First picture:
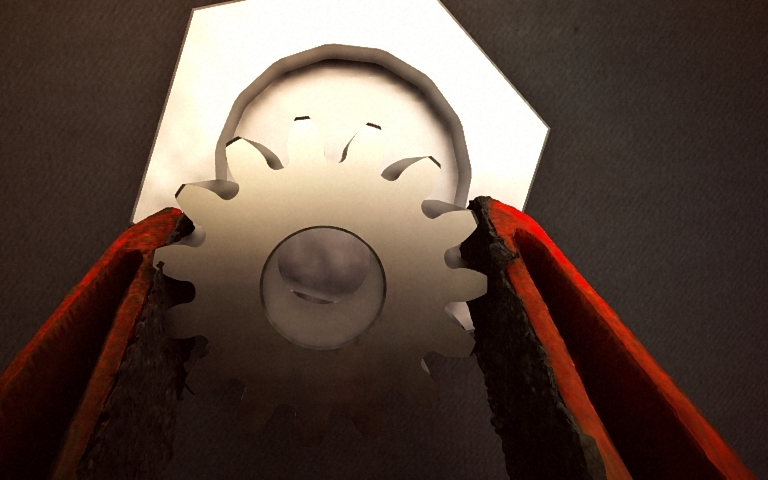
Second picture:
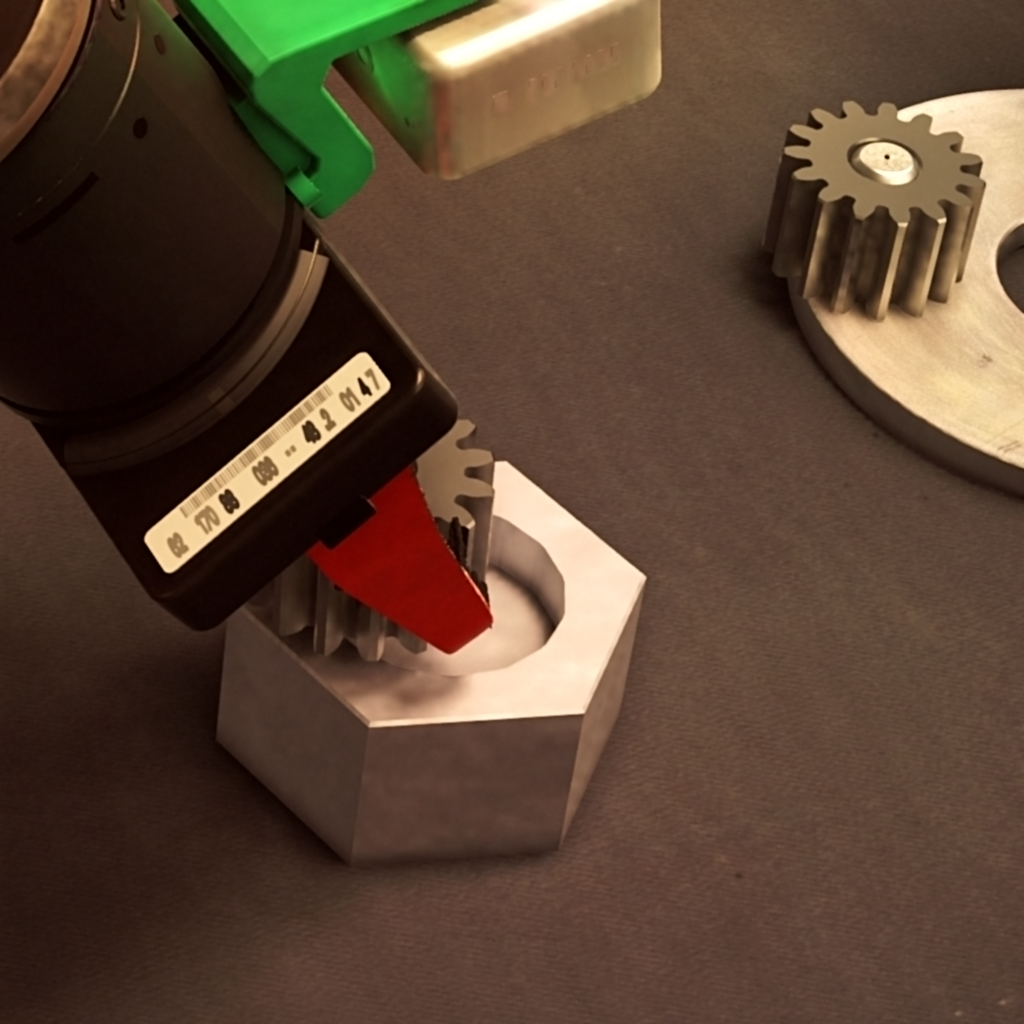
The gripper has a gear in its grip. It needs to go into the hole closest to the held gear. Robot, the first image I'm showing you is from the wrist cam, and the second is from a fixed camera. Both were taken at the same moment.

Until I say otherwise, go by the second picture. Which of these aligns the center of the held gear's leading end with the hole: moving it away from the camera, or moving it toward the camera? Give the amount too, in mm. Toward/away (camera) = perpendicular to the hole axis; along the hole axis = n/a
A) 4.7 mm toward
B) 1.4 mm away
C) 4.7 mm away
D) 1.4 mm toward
C
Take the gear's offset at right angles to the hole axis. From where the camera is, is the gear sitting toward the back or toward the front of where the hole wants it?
front
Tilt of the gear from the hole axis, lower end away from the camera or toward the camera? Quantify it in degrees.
2° away
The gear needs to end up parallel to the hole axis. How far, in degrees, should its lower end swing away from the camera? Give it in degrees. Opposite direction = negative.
-2
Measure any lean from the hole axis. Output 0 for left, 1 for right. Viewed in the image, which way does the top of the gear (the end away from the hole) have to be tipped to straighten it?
1
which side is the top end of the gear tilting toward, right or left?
left
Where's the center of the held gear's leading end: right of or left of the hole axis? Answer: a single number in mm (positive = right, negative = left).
-13.7
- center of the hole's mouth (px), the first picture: [344, 174]
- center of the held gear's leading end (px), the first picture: [324, 258]
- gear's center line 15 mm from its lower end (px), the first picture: [323, 274]
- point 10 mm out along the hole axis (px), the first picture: [346, 171]
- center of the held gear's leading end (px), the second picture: [362, 573]
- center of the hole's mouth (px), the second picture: [440, 586]
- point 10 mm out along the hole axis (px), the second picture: [447, 543]
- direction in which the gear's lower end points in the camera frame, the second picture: [-0.08, 0.72, 0.69]
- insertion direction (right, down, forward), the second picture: [-0.12, 0.74, 0.66]
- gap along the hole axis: 4.9 mm
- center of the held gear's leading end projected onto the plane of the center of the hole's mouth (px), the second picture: [360, 593]
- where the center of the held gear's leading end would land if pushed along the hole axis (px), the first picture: [324, 255]
